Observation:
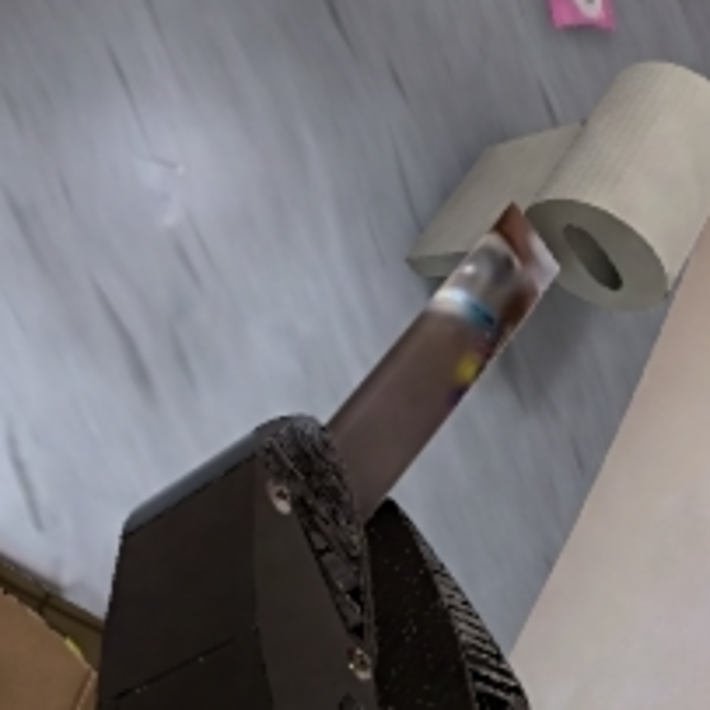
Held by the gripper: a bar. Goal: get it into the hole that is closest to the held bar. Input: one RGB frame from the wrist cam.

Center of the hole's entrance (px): (593, 258)
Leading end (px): (537, 235)
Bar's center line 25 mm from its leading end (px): (478, 309)
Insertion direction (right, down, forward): [0.56, -0.73, 0.38]
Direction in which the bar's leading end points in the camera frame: [0.61, -0.70, 0.37]
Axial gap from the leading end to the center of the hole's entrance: 1 mm
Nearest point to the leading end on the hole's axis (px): (591, 261)
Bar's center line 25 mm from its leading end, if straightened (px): (484, 313)
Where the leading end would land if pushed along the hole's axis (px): (539, 231)
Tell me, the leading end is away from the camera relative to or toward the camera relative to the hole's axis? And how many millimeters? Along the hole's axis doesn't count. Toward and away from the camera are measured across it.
3 mm away
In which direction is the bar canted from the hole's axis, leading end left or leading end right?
Right
